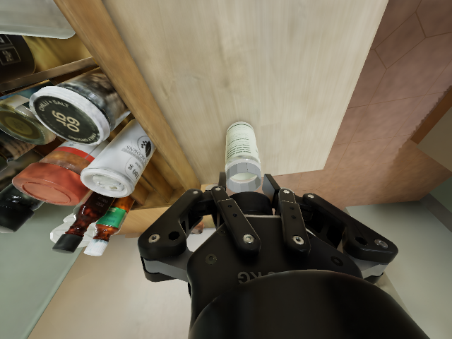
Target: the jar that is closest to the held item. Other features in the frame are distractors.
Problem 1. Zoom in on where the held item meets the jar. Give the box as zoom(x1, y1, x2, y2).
zoom(200, 140, 300, 240)
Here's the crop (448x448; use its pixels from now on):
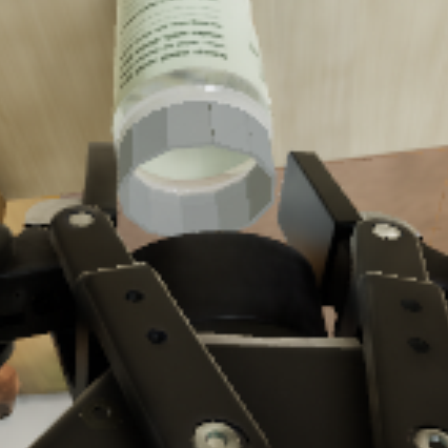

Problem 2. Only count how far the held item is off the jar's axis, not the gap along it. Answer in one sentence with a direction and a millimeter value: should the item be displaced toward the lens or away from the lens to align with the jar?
It should be displaced 5.3 mm away from the lens.

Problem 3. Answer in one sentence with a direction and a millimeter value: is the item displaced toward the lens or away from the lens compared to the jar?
It is displaced 5.3 mm toward the lens.

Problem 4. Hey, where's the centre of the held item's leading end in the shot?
[207, 290]

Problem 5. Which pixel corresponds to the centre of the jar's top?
[197, 195]

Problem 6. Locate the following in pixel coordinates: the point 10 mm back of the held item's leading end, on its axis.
[211, 331]

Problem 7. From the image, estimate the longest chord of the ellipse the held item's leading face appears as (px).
213

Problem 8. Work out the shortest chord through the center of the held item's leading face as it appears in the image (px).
108

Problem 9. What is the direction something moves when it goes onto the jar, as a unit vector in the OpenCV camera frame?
[0.01, -0.73, 0.68]

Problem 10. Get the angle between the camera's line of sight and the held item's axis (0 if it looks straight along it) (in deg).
61

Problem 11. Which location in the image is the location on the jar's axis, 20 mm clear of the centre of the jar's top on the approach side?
[203, 259]

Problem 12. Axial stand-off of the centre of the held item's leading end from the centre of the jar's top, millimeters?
31.5 mm

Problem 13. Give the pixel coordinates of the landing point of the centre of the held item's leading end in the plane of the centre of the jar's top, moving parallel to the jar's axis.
[197, 183]
